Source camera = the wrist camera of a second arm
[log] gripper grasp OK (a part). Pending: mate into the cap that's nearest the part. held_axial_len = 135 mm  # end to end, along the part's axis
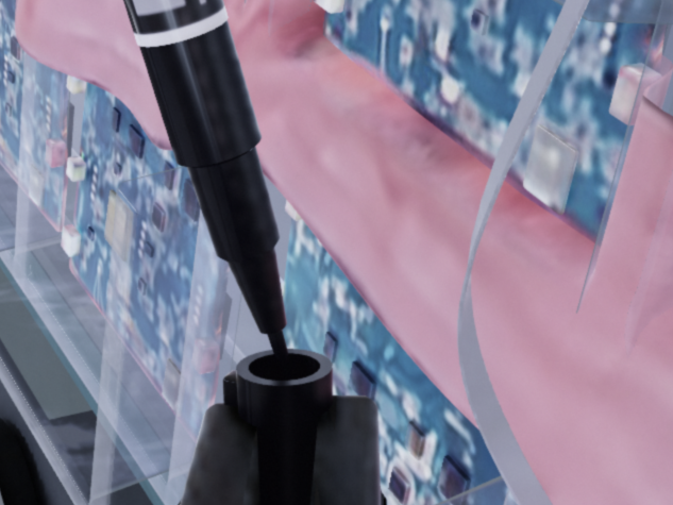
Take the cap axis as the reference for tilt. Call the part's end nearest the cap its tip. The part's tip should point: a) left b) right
a
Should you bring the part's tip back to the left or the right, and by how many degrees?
The left, 13.7°
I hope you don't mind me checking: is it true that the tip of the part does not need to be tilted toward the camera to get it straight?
No
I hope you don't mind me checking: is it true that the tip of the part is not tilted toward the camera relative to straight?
Yes
